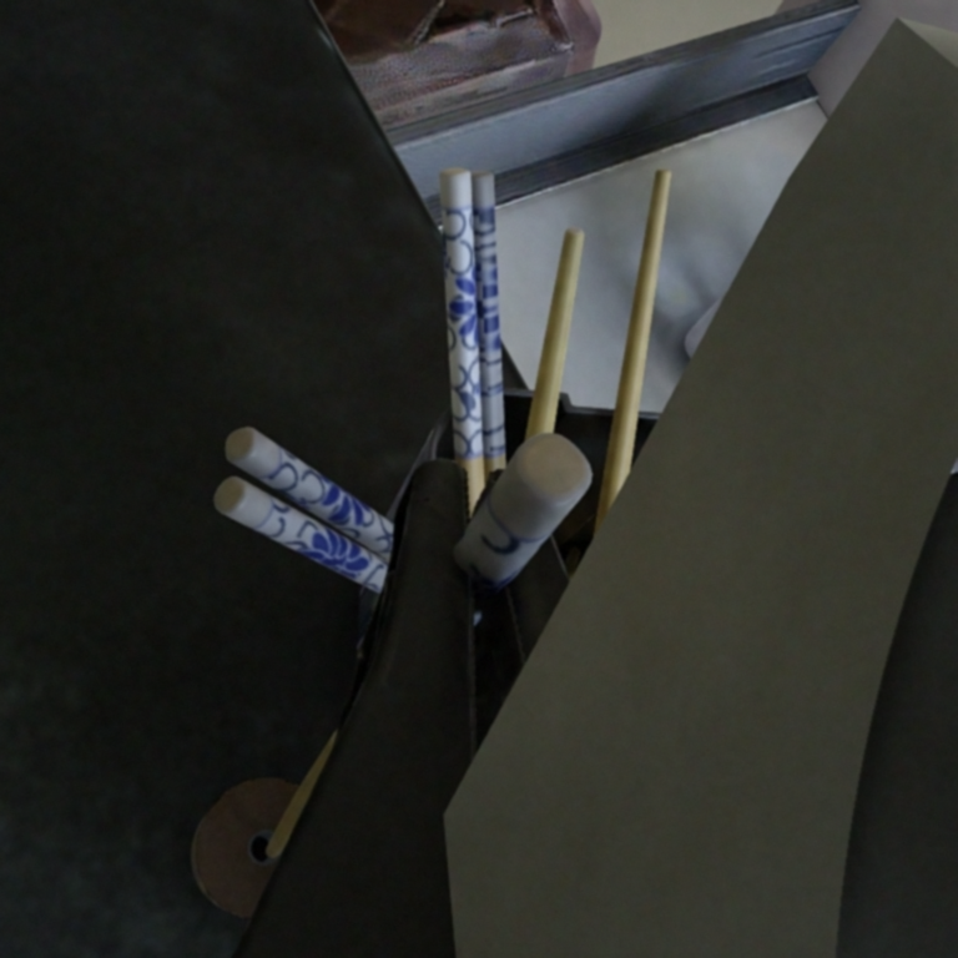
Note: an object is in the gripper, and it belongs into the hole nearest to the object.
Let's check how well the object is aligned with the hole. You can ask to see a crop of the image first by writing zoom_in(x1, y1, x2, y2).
zoom_in(190, 800, 320, 930)
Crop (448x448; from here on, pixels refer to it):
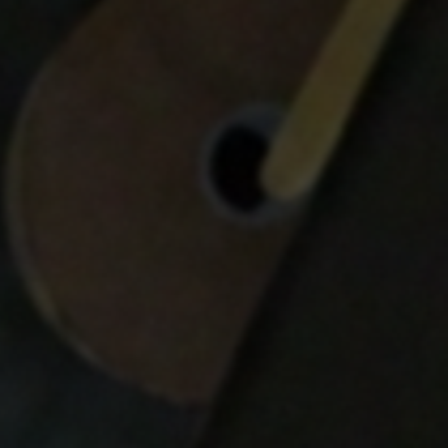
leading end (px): (283, 176)

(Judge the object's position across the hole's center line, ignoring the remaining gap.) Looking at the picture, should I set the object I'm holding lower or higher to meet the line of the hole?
higher

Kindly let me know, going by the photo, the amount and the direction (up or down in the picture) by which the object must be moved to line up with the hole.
Up, 1.0 mm
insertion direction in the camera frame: [-0.26, 0.32, 0.91]
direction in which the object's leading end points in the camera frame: [-0.25, 0.42, 0.87]

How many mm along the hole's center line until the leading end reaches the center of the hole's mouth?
Can't tell exactly when looking along the axis: probably 0 to 18 mm. A side view would settle it.
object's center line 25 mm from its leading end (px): (315, 131)
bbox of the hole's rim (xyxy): [209, 113, 307, 215]

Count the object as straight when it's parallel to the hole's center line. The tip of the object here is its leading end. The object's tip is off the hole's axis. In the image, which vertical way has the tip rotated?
Down

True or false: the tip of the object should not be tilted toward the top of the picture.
False
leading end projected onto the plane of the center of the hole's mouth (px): (279, 177)
